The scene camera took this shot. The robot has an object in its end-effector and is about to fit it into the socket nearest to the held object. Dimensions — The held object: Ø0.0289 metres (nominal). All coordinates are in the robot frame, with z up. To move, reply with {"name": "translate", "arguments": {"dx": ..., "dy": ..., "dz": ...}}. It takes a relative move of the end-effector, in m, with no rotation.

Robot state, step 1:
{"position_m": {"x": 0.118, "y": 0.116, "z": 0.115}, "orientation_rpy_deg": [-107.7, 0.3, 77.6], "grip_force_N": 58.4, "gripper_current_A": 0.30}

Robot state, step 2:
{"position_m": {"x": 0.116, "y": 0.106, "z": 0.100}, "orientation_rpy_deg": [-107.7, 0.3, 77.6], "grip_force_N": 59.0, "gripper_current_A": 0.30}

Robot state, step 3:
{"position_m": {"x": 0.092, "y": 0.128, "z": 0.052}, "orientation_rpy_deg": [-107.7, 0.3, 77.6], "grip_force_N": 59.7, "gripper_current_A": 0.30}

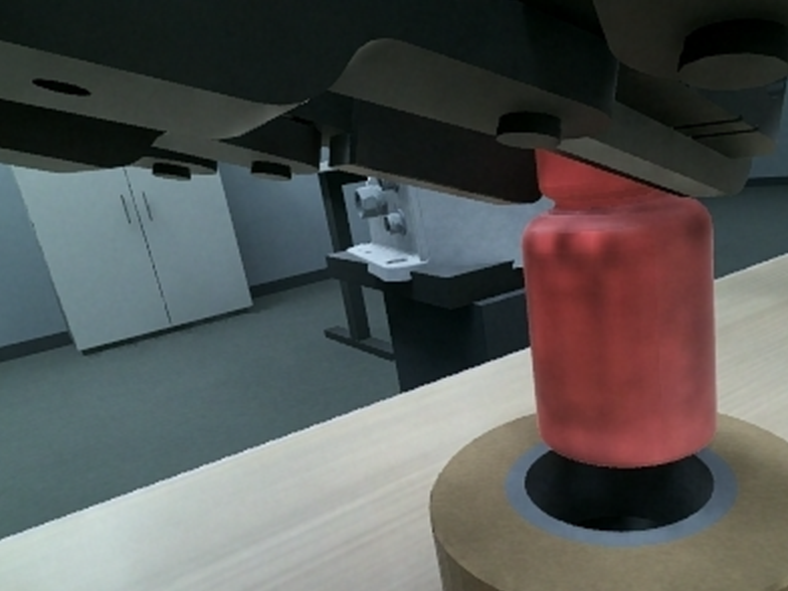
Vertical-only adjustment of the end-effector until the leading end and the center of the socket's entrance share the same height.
{"name": "translate", "arguments": {"dx": 0.000, "dy": 0.000, "dz": -0.008}}
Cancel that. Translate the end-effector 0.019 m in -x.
{"name": "translate", "arguments": {"dx": -0.019, "dy": 0.000, "dz": 0.000}}
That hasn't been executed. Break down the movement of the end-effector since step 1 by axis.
{"x": -0.026, "y": 0.012, "z": -0.063}
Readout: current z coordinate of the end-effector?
0.052
